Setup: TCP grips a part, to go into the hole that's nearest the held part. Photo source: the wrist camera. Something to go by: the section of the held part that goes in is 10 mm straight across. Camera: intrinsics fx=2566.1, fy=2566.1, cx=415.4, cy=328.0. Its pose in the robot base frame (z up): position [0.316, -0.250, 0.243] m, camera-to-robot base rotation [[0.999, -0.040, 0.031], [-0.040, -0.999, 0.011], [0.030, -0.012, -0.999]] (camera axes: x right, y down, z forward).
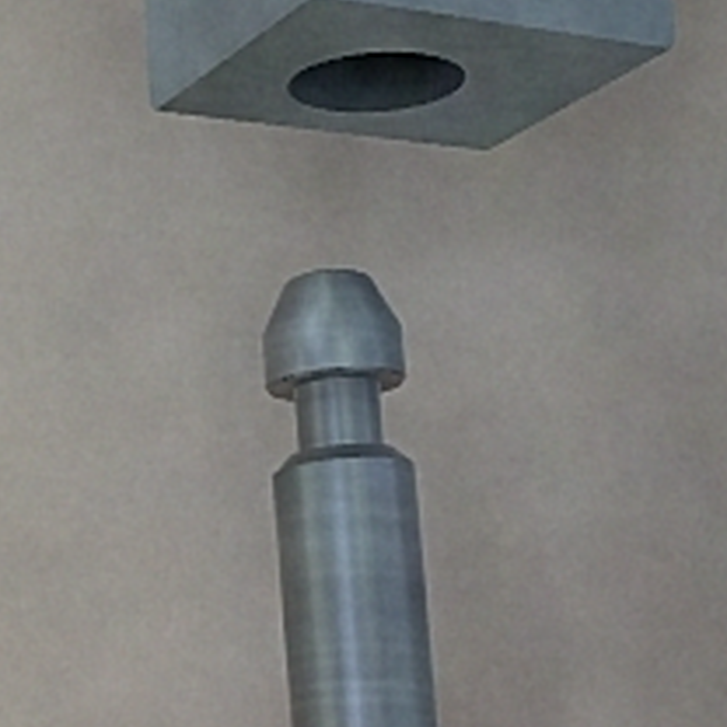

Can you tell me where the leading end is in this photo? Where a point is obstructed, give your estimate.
(327, 279)
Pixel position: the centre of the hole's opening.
(376, 83)
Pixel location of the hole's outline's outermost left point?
(287, 89)
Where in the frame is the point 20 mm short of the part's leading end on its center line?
(350, 560)
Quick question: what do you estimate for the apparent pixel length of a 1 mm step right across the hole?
14.2
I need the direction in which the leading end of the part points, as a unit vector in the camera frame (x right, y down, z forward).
[-0.09, -0.97, 0.23]
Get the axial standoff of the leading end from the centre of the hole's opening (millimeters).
13.3
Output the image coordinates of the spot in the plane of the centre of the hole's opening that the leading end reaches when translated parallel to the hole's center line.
(315, 100)
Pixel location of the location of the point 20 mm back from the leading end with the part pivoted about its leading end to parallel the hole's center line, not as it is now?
(345, 560)
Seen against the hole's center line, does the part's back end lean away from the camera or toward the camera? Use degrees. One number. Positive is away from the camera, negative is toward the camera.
1
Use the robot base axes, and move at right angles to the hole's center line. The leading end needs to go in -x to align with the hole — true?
No
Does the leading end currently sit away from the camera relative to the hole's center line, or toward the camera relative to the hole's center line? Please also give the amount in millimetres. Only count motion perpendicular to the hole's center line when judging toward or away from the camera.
2.8 mm away
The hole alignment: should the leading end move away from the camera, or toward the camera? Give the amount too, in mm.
2.8 mm toward
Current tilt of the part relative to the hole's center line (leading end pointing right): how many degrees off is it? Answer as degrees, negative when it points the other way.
-1
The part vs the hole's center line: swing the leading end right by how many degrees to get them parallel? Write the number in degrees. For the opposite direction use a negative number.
1
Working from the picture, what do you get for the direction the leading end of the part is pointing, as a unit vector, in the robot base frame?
[-0.04, 0.97, -0.22]
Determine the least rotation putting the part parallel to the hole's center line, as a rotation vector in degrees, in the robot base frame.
[-1, 0, -1]
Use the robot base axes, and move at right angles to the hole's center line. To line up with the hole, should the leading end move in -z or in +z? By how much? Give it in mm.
2.8 mm +z
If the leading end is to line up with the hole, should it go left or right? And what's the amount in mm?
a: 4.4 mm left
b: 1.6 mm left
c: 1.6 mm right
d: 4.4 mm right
d
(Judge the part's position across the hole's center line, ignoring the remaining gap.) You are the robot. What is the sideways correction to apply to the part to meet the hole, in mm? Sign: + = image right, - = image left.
+4.4 mm
